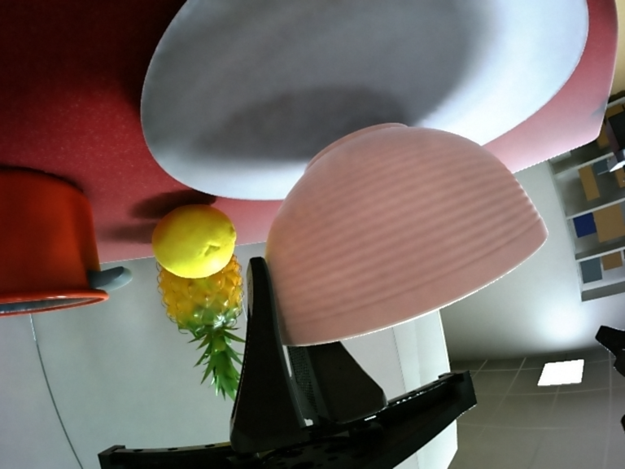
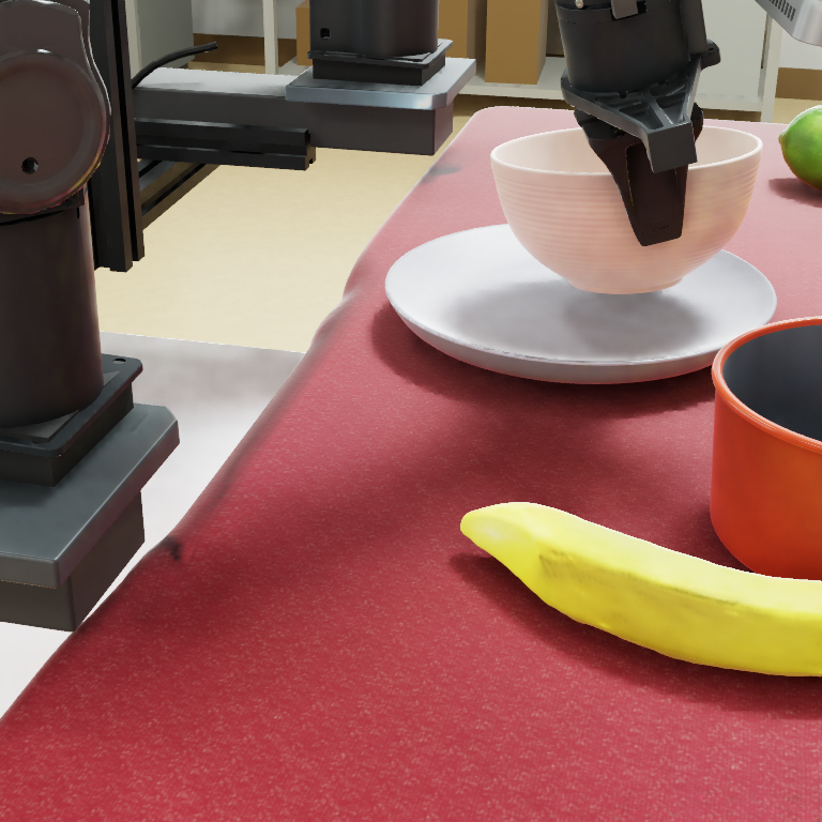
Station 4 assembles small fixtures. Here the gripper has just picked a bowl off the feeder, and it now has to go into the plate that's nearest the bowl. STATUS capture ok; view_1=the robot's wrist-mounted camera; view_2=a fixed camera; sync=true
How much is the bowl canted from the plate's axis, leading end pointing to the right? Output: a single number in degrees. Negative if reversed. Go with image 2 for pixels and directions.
6
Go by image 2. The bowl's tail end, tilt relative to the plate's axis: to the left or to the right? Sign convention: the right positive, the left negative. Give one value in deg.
-6
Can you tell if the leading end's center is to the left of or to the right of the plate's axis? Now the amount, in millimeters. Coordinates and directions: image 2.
right, 26.5 mm
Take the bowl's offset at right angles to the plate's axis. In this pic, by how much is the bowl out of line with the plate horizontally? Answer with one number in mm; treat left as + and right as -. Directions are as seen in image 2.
-26.5 mm
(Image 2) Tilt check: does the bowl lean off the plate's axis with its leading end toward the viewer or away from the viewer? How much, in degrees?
toward, 6°
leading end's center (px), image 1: (358, 155)
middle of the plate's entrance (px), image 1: (388, 125)
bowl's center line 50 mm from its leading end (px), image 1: (396, 239)
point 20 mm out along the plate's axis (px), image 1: (401, 161)
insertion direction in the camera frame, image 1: [-0.24, -0.96, 0.14]
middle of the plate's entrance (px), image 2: (578, 283)
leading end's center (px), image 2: (625, 279)
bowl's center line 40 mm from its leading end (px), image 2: (623, 209)
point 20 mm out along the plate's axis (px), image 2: (580, 250)
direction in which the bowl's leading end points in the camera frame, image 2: [0.08, 0.94, 0.34]
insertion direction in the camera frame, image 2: [-0.01, 0.90, 0.44]
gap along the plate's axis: 4.2 mm
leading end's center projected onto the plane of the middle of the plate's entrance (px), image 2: (625, 286)
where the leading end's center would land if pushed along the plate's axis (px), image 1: (356, 148)
